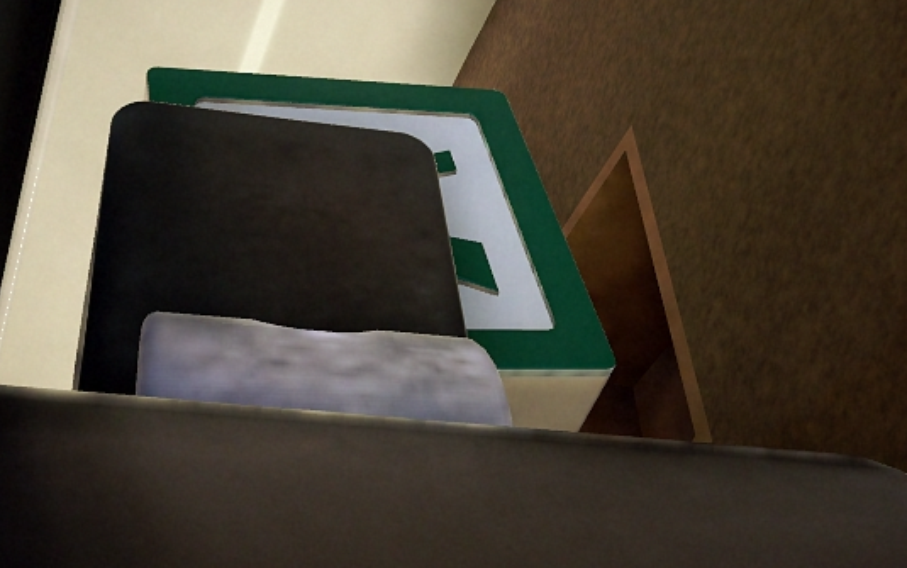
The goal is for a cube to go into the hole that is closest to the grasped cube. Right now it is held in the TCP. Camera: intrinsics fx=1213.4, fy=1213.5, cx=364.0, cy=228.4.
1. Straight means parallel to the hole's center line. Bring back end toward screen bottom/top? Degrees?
Toward screen top, 11.4°
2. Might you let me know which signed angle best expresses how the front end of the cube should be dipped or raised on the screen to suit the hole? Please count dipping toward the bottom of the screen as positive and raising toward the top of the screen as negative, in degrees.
+11.4°
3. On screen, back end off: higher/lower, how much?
Lower, 11.4°
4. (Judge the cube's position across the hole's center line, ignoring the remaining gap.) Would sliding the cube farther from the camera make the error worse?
No
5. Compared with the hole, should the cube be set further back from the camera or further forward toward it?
Further back
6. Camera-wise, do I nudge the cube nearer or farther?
farther
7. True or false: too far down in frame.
False
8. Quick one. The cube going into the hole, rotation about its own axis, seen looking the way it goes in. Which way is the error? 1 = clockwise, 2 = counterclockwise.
2
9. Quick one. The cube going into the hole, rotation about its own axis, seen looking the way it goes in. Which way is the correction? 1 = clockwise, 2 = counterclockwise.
1
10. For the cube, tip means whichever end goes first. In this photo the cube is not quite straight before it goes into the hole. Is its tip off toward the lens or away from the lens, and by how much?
Away from the lens, 1.6°
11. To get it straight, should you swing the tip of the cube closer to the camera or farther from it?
closer
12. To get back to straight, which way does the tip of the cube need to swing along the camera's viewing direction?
Toward the camera
